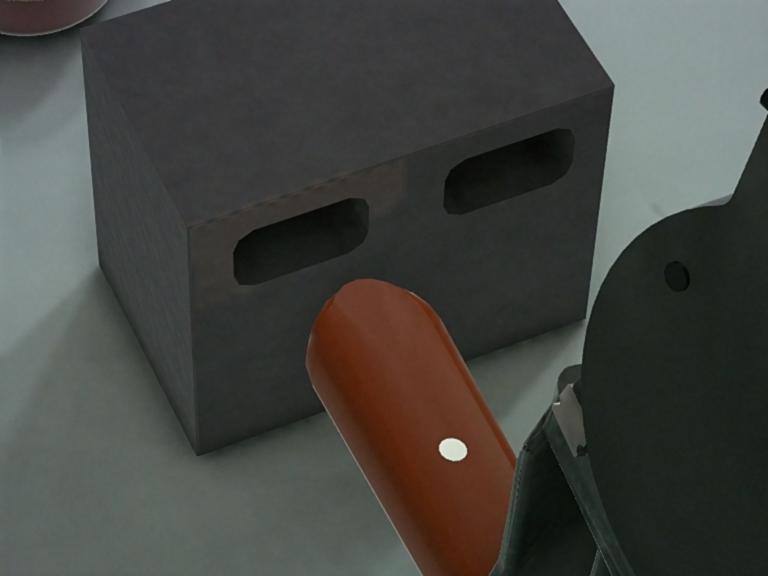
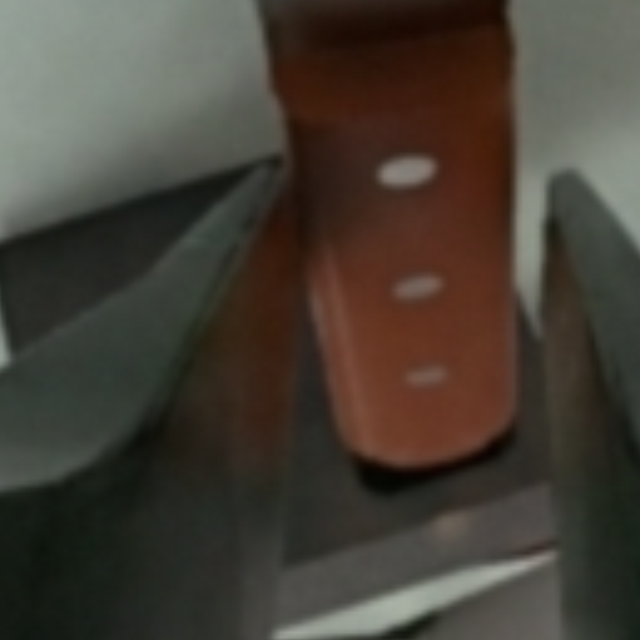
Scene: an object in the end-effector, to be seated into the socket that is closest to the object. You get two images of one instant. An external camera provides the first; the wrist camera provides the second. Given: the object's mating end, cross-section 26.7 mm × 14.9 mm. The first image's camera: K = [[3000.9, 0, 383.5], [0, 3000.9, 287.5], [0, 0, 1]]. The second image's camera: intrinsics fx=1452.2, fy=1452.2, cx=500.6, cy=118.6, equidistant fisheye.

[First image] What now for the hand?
Twist the object 9 degrees counterclockwise, as seen from its back end. Shift the object 2.2 mm left and 2.9 mm away from the camera. Then push it straight in.

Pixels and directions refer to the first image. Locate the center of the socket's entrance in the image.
(301, 241)

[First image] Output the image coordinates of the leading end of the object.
(350, 305)

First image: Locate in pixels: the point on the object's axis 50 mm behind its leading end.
(462, 505)

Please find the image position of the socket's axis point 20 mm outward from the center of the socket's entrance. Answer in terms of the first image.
(343, 315)

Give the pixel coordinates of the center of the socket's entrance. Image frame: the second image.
(429, 431)

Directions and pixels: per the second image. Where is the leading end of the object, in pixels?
(426, 418)

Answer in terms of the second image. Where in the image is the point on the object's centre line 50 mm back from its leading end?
(414, 302)

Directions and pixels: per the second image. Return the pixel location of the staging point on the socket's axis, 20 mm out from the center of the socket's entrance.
(425, 397)

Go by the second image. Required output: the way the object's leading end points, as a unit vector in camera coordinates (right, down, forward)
[-0.02, 0.48, 0.88]

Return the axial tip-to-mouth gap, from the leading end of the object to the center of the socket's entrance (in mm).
20.7 mm

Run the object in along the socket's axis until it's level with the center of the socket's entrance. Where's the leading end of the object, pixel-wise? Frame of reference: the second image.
(429, 451)

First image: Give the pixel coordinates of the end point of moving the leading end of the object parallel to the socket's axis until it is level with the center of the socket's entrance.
(306, 228)
